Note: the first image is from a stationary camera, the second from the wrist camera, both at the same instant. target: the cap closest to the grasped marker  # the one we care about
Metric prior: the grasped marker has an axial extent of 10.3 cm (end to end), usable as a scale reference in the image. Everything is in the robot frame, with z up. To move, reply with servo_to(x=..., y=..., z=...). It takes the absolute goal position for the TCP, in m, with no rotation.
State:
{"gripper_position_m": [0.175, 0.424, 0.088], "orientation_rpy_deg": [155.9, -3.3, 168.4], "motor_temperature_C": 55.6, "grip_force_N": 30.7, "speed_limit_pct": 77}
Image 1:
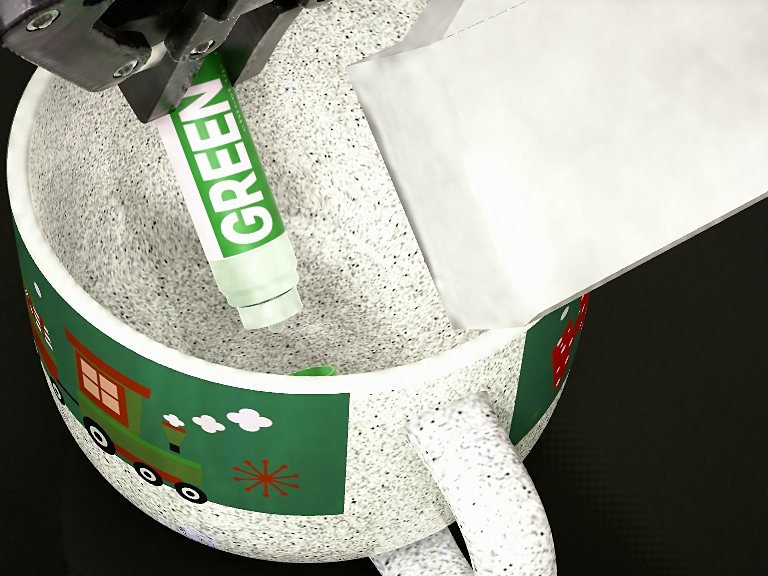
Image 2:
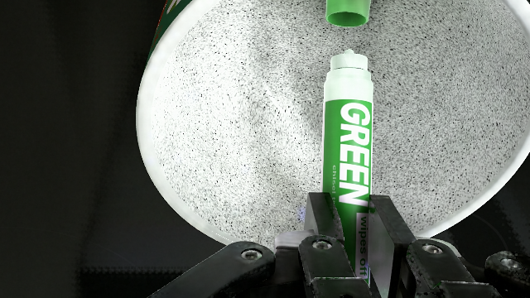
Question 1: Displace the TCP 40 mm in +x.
servo_to(x=0.215, y=0.424, z=0.088)
